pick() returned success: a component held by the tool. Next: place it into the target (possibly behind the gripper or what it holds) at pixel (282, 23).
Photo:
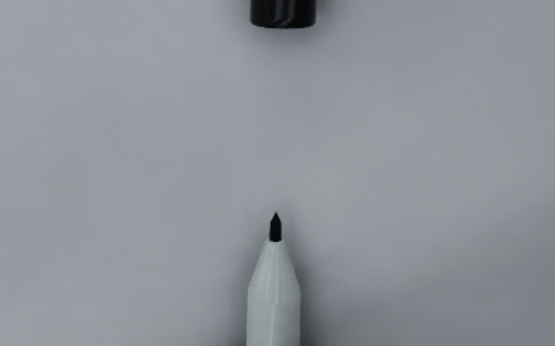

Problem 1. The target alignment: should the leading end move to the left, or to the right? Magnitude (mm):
0.2 mm right
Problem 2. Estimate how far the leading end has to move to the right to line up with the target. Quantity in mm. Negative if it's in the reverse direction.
0.2
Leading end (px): [276, 210]
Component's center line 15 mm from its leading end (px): [274, 296]
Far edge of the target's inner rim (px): [282, 19]
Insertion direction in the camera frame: [0.00, -0.97, -0.25]
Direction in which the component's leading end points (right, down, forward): [-0.01, -0.97, -0.24]
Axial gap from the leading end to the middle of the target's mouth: 30.4 mm
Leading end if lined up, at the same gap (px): [277, 211]
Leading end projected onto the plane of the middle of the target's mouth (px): [281, 23]
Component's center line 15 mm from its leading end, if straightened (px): [273, 295]
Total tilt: 0 degrees
